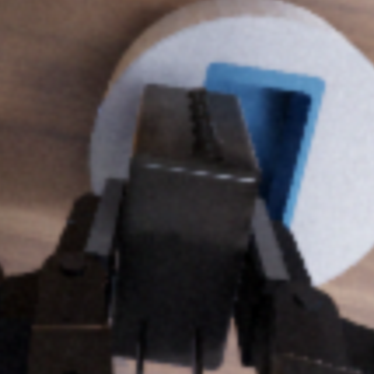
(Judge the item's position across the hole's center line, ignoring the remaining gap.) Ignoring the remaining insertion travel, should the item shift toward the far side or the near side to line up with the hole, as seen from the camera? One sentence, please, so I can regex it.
It should shift toward the far side.

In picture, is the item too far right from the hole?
No
